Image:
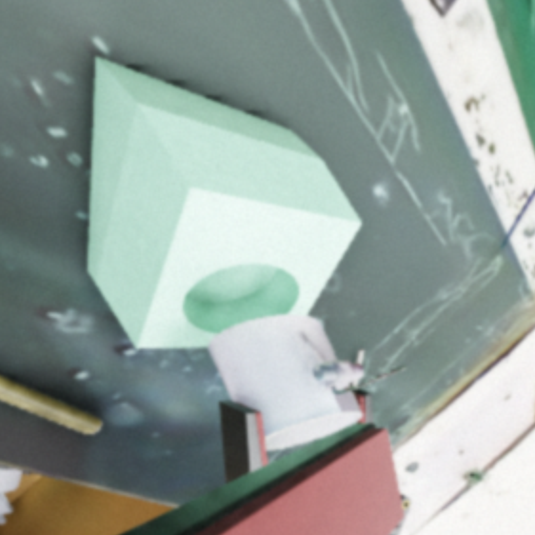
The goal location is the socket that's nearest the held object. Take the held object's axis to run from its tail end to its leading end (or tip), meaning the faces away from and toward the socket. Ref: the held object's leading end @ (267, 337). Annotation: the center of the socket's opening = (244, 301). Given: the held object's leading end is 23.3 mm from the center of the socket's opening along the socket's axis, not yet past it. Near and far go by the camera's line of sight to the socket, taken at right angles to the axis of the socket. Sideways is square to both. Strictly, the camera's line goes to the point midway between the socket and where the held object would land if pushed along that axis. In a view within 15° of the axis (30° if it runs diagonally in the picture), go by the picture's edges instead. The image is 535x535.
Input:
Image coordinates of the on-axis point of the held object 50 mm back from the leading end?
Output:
(307, 423)
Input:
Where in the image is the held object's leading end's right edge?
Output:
(321, 324)
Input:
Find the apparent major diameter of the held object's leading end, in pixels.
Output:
116 px
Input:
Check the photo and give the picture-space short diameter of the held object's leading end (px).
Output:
39 px
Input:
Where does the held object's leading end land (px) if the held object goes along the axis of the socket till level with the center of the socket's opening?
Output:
(245, 301)
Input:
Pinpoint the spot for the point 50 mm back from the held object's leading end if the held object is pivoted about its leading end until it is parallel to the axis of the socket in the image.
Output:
(315, 414)
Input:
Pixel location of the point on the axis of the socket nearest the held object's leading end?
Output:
(267, 337)
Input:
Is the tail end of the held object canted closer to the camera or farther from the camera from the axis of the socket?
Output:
Farther
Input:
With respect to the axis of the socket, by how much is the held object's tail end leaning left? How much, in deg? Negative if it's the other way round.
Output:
7
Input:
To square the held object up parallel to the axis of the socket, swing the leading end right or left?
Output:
Left
